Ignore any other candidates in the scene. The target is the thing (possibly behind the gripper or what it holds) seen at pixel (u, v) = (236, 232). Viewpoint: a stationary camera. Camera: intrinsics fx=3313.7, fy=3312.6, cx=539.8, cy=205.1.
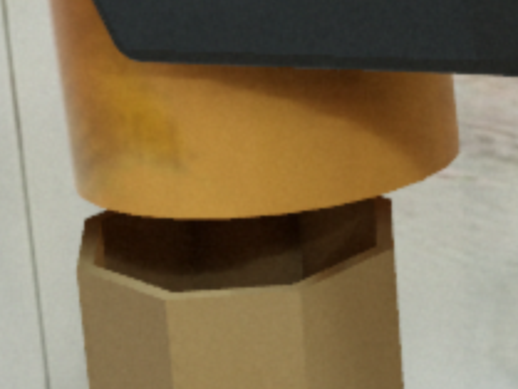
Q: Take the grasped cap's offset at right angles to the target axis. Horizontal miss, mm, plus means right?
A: 3.1 mm

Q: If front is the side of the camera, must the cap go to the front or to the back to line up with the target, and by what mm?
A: To the front, 6.9 mm.

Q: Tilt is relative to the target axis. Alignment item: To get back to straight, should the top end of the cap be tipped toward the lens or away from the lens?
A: The top end should be tipped 6° toward the lens.

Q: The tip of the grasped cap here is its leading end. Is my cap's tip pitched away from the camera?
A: No.

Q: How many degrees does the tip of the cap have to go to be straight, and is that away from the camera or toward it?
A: 6°, away from the camera
